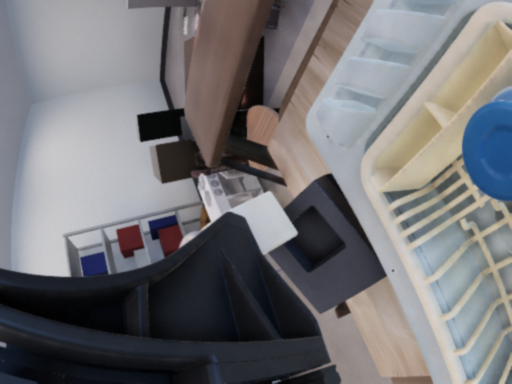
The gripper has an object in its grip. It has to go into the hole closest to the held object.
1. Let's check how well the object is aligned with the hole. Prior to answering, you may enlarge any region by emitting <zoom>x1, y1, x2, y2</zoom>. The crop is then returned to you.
<zoom>170, 150, 370, 350</zoom>
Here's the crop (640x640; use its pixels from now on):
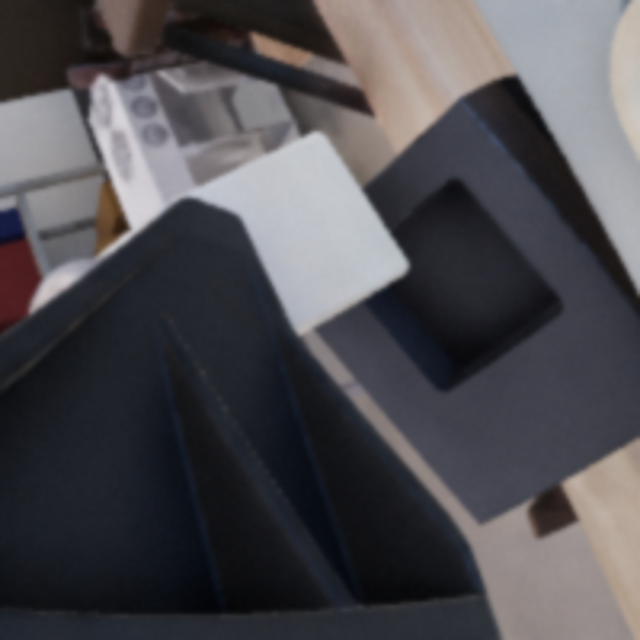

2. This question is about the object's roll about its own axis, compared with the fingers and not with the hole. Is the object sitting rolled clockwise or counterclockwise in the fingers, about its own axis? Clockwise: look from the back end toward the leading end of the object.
Clockwise

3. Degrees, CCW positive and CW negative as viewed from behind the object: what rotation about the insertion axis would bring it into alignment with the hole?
7°

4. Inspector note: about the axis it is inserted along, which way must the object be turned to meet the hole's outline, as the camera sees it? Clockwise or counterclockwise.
counterclockwise

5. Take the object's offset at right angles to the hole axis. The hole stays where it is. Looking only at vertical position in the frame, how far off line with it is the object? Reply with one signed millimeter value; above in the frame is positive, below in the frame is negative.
+14.6 mm

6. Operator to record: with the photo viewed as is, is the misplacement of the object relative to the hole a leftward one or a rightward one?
Leftward

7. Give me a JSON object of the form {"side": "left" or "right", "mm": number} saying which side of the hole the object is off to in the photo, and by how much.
{"side": "left", "mm": 27.7}

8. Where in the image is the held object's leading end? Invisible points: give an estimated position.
(307, 237)

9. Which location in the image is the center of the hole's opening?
(448, 290)

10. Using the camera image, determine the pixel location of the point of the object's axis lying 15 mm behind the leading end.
(274, 255)

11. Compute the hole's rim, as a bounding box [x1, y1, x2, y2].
[338, 172, 568, 396]

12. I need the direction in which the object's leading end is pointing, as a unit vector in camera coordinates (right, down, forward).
[0.50, -0.14, 0.86]

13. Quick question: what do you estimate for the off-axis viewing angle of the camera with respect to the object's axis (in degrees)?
32 degrees

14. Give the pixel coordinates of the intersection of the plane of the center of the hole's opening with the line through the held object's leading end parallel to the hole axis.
(343, 214)
